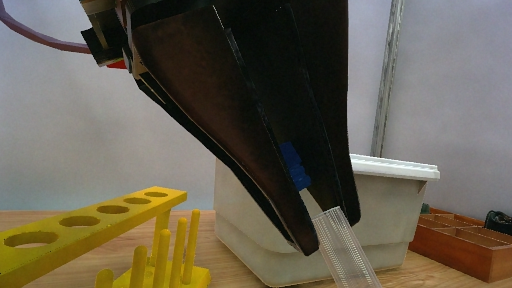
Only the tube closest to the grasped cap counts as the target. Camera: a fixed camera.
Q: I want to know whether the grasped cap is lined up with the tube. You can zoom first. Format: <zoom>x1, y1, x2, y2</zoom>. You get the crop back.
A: <zoom>270, 160, 370, 260</zoom>
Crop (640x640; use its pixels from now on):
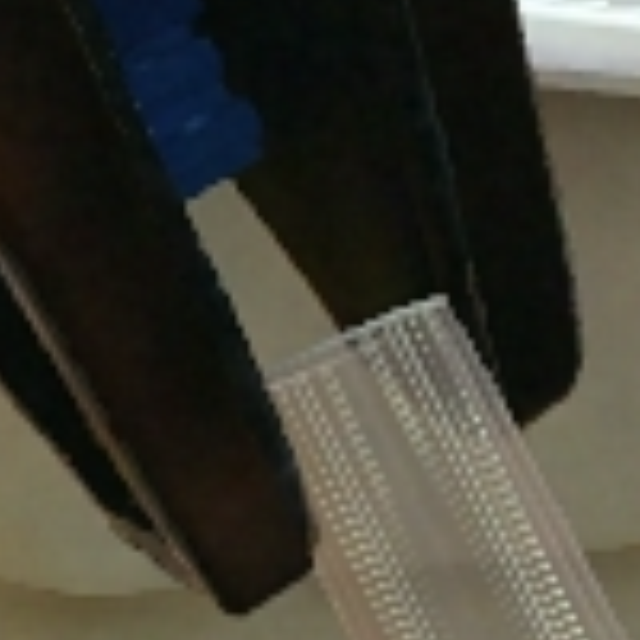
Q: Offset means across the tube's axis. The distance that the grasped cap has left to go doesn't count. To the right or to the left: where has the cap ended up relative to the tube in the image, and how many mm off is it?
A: To the left, 3.6 mm
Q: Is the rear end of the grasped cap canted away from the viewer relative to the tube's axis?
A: No
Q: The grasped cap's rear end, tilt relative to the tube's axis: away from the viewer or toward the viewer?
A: Toward
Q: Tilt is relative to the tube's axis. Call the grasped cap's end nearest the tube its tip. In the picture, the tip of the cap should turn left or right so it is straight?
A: left
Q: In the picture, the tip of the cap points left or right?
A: right
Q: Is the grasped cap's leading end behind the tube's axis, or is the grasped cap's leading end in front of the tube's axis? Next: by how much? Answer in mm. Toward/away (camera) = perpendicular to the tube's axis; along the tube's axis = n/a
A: Unclear from this view: probably between 1.0 mm in front and 15.0 mm behind. A closer look or another angle would help.
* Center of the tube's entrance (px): x=340, y=346
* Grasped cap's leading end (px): x=190, y=197
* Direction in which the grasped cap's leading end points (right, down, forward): [0.51, 0.84, -0.19]
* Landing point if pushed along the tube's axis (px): x=278, y=379
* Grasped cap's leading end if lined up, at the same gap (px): x=248, y=162
